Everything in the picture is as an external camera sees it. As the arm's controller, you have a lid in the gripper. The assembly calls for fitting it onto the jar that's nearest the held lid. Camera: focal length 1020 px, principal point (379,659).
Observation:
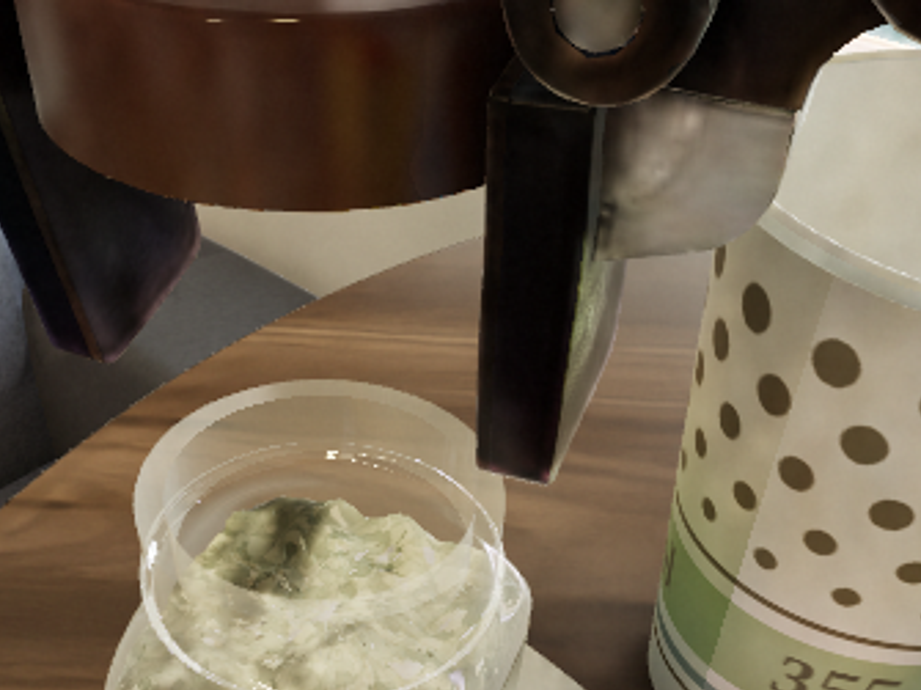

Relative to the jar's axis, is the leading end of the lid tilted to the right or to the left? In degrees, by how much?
0 degrees
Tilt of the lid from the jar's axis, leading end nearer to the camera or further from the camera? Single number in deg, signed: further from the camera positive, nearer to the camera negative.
0
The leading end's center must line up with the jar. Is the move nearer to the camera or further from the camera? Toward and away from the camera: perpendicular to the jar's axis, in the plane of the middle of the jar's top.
Nearer
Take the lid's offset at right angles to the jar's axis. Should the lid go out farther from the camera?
No
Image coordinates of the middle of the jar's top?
(320,487)
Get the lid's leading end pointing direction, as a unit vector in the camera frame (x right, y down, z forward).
[-0.02, 0.65, 0.76]
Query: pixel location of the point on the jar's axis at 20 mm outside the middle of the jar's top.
(314,310)
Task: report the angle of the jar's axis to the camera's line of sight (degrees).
50 degrees
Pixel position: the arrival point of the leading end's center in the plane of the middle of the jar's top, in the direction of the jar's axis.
(320,417)
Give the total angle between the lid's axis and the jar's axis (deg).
0 degrees
